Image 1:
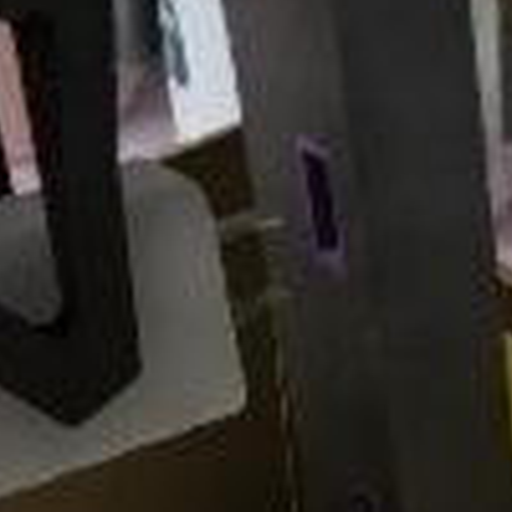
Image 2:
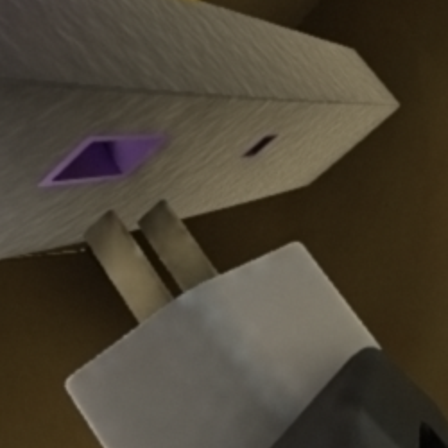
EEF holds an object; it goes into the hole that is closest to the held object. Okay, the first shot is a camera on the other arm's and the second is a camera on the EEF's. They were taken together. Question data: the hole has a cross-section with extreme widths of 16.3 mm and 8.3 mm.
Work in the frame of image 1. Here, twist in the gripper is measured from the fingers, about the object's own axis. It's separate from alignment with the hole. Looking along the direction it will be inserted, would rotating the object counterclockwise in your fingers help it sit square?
No
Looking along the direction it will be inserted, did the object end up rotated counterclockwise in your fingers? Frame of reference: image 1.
Yes
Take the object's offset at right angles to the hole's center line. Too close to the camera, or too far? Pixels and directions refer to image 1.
Too far.
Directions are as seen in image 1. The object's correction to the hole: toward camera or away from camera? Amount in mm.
Toward camera, 9.5 mm.
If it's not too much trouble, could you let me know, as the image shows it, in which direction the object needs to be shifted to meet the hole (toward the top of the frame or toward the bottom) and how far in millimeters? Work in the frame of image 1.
Toward the top of the frame, 4.2 mm
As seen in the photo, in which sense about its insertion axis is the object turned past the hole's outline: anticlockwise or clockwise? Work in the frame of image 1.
anticlockwise
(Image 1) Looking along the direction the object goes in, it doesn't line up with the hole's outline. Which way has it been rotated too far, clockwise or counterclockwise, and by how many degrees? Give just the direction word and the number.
counterclockwise 3
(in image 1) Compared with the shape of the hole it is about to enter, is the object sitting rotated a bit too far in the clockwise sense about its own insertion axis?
No
